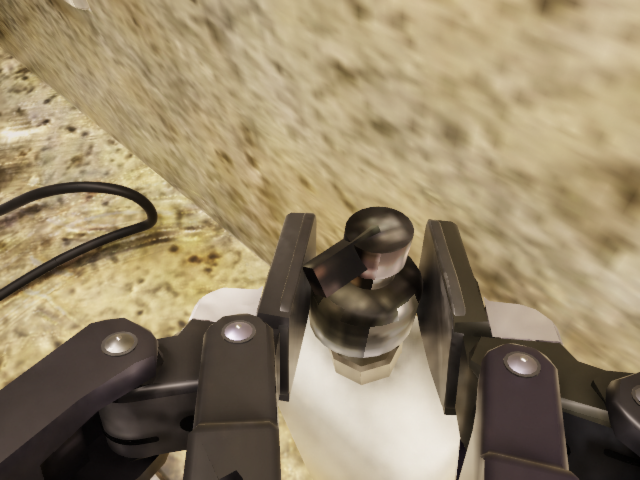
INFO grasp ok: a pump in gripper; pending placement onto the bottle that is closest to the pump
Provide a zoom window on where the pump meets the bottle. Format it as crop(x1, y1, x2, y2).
crop(240, 170, 450, 380)
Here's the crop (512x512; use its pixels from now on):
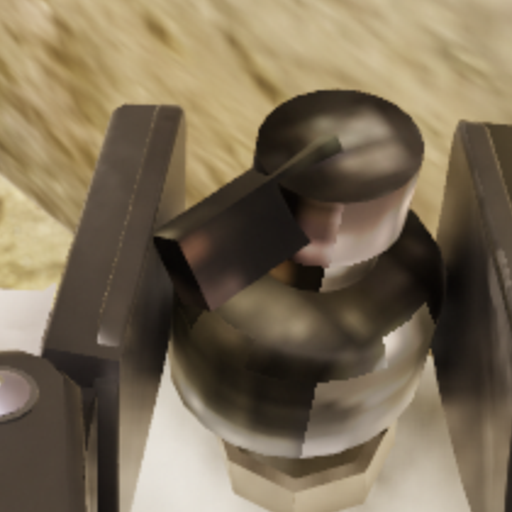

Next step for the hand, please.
Swing the pump's rear end 8° left and 9° closer to the camera, pivoting on its leading end. Then slide it straight on.

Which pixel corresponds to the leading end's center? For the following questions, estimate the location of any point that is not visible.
(295, 355)

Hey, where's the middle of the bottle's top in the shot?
(301, 403)

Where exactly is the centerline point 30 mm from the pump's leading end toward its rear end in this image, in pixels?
(339, 145)

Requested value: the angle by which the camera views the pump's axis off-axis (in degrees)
36°

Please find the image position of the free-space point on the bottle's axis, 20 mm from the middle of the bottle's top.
(298, 312)

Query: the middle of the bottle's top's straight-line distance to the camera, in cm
14.9 cm

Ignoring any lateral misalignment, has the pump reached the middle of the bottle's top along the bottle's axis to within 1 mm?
no

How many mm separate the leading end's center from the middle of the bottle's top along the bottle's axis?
11.1 mm

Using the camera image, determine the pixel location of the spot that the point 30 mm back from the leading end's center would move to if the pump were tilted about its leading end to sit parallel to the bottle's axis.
(288, 187)

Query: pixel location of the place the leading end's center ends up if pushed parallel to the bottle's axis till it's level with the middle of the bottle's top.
(297, 403)
